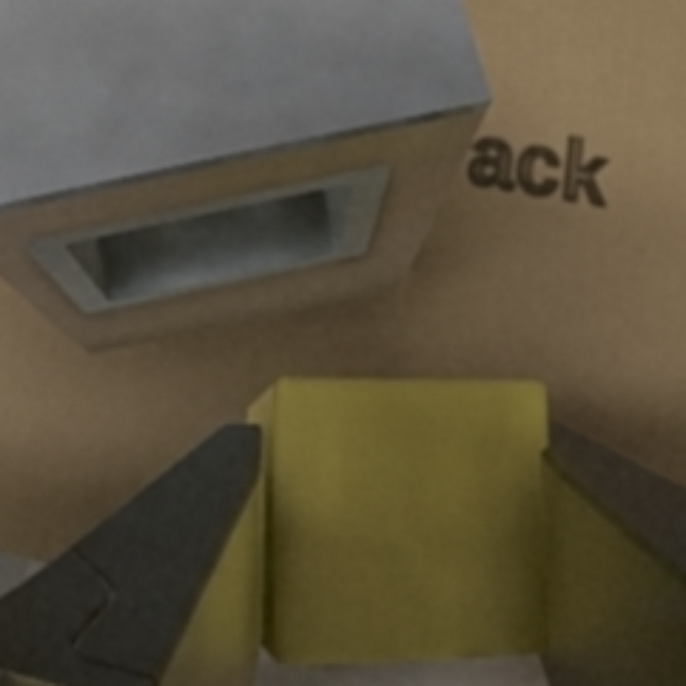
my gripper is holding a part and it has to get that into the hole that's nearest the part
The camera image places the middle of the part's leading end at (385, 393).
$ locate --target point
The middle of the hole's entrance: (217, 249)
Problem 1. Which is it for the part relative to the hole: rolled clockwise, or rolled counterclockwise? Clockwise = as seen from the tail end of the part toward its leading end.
Clockwise
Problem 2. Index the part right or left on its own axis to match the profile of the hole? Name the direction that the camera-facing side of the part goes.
Left
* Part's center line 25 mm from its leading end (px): (386, 642)
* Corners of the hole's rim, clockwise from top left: (63, 244), (354, 182), (339, 252), (109, 302)
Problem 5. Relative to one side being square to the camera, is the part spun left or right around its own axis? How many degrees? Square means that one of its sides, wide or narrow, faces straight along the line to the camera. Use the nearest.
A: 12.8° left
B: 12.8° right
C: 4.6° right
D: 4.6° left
B
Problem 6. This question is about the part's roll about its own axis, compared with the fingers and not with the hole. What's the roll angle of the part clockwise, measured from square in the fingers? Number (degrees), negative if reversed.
7.5
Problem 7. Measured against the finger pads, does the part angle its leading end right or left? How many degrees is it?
0.0°
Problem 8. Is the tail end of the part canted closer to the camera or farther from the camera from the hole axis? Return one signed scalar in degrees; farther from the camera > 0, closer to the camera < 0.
-0.8
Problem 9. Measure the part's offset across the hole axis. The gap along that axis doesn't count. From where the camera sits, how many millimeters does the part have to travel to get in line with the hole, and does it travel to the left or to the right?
13.3 mm, to the left
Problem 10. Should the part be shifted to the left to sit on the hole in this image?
Yes
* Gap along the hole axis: 18.3 mm
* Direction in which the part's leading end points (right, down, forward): [0.00, -0.96, 0.28]
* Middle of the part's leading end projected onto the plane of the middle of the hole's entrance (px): (342, 221)
